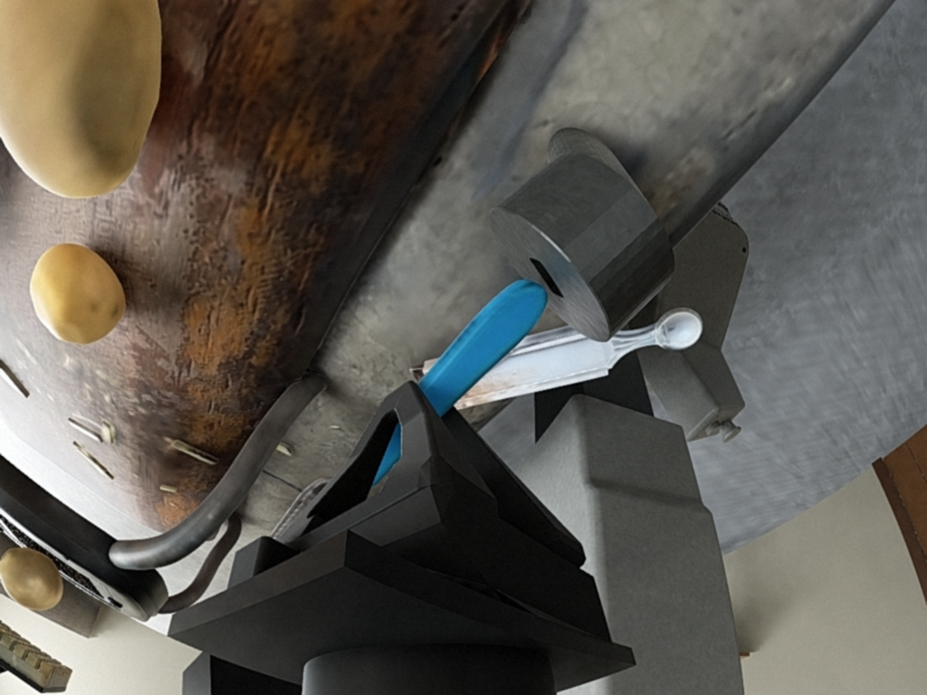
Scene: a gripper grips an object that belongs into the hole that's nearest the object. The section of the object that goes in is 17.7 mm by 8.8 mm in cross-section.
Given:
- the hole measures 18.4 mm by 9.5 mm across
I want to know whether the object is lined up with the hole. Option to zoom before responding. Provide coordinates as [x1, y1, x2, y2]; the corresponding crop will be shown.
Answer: [420, 210, 640, 430]
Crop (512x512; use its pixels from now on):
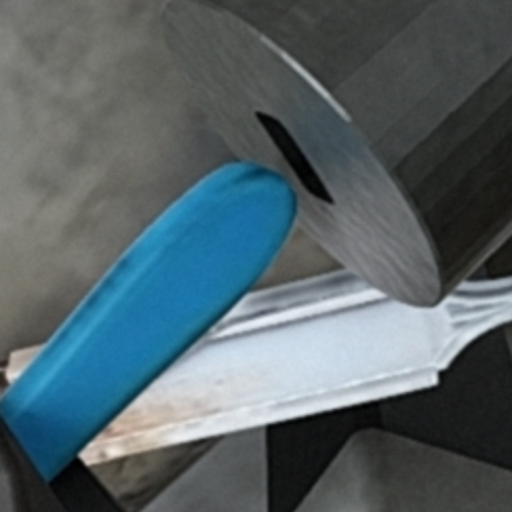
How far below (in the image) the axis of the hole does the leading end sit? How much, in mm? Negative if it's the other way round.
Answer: 0.3
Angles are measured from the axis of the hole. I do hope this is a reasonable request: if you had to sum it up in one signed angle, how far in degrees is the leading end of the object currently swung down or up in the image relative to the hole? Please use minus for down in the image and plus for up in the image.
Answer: +5°
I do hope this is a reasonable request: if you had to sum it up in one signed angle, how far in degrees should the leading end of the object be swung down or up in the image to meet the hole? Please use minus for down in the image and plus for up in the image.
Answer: -5°
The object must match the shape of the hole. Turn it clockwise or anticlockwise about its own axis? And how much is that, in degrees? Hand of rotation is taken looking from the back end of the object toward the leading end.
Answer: Clockwise, 1°
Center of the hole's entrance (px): (295, 158)
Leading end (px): (278, 175)
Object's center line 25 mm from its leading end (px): (171, 289)
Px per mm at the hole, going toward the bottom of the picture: 6.4
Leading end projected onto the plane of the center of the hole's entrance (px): (291, 163)
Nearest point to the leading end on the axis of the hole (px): (281, 170)
